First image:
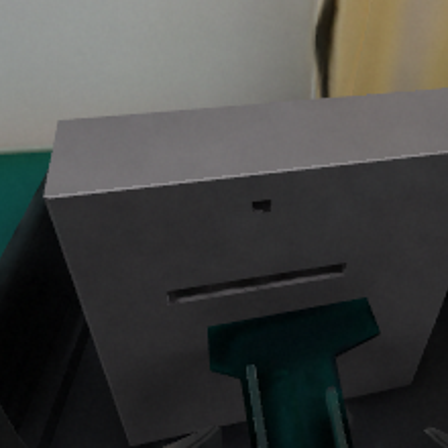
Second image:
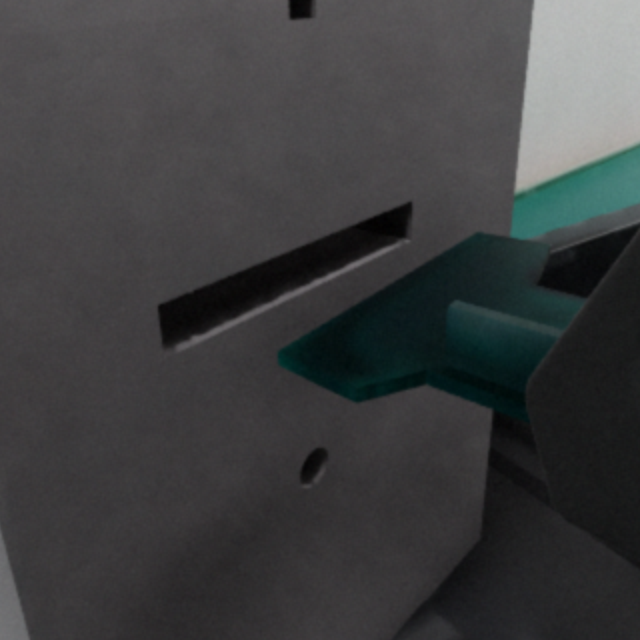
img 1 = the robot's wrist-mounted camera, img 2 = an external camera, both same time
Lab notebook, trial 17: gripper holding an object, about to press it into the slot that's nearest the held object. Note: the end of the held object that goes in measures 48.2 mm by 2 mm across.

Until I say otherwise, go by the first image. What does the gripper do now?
Twist the object 3° clockwise, as seen from its back end. Move the object 0.70 cm left and 0.44 cm to the near side. Then slide it straight in.
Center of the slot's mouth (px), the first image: [259, 283]
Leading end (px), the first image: [288, 311]
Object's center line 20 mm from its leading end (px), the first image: [301, 380]
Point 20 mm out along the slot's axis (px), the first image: [269, 348]
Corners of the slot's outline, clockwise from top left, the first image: [166, 291], [346, 262], [344, 275], [168, 304]
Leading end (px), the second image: [388, 287]
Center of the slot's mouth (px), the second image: [309, 266]
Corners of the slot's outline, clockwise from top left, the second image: [157, 305], [412, 200], [411, 240], [164, 359]
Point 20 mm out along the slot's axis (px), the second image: [435, 303]
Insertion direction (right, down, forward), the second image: [-0.67, -0.22, 0.71]
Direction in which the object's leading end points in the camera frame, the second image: [-0.68, -0.24, 0.69]
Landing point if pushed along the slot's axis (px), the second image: [341, 274]
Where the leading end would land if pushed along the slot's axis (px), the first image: [284, 285]
